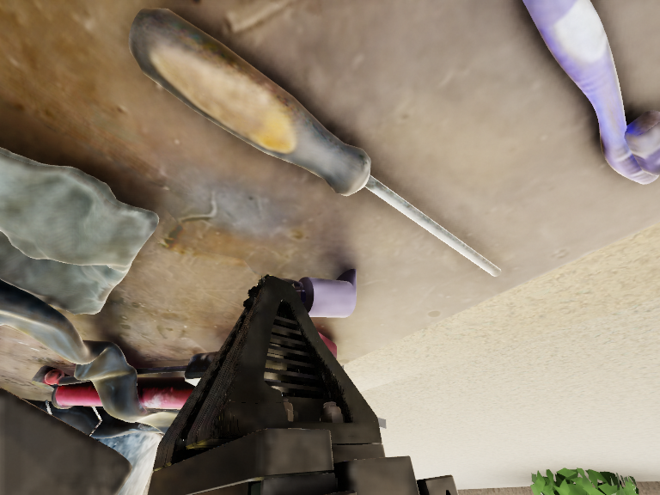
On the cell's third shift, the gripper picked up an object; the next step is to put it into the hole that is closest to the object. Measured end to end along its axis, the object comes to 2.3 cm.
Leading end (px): [301, 286]
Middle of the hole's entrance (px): [303, 296]
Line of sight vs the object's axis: 51 degrees
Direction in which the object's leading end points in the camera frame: [0.71, 0.16, 0.69]
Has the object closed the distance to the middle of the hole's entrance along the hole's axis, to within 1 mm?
Yes
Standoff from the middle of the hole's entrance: 0.6 mm
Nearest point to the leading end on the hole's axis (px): [302, 296]
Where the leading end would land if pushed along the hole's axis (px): [302, 286]
